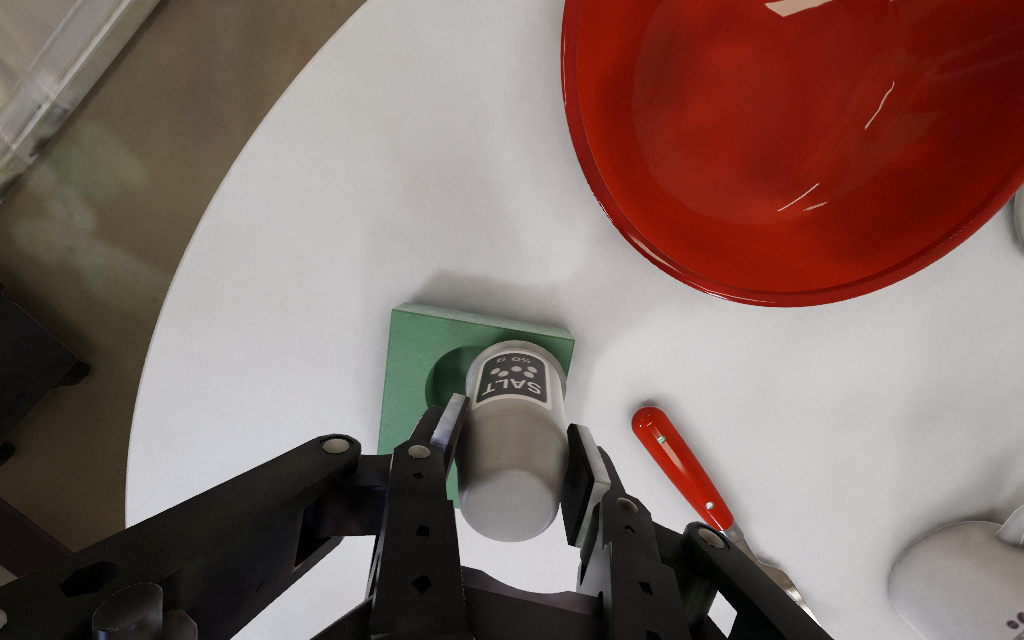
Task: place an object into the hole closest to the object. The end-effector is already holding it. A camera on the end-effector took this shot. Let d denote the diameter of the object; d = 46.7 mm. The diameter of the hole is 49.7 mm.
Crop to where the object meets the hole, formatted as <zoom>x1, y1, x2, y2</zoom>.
<zoom>390, 280, 680, 570</zoom>
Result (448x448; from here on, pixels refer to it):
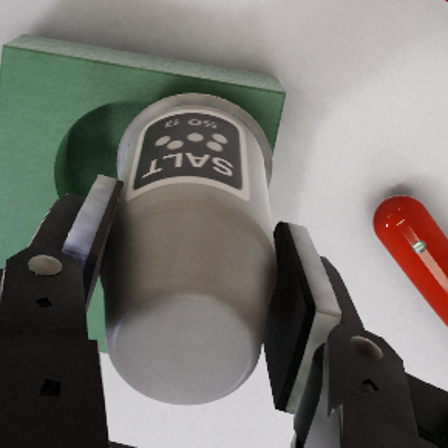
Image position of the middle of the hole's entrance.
[132, 176]
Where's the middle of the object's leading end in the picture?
[194, 163]
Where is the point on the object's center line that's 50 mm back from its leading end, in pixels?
[187, 272]
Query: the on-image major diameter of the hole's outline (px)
158 px
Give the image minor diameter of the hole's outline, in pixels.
146 px
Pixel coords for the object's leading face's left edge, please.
[119, 152]
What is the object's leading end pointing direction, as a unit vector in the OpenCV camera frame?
[0.04, -0.30, 0.95]
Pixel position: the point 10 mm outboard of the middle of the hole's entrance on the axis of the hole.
[129, 190]
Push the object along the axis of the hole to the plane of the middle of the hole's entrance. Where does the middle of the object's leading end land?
[194, 157]
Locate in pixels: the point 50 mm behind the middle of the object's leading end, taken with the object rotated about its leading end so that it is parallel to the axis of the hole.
[194, 253]
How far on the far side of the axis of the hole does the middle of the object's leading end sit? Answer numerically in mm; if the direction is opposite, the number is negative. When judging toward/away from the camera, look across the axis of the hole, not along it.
-9.1
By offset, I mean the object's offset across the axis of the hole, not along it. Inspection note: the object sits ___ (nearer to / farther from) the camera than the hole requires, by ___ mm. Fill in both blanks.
Nearer to, 9.1 mm
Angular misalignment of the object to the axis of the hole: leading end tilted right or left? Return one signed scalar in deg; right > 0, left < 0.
1
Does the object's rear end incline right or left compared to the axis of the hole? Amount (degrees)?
left, 1 deg
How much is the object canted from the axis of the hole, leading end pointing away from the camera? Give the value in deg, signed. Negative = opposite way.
-6
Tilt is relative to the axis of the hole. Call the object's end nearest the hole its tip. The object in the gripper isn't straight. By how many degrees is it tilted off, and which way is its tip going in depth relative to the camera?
6°, tip toward the camera
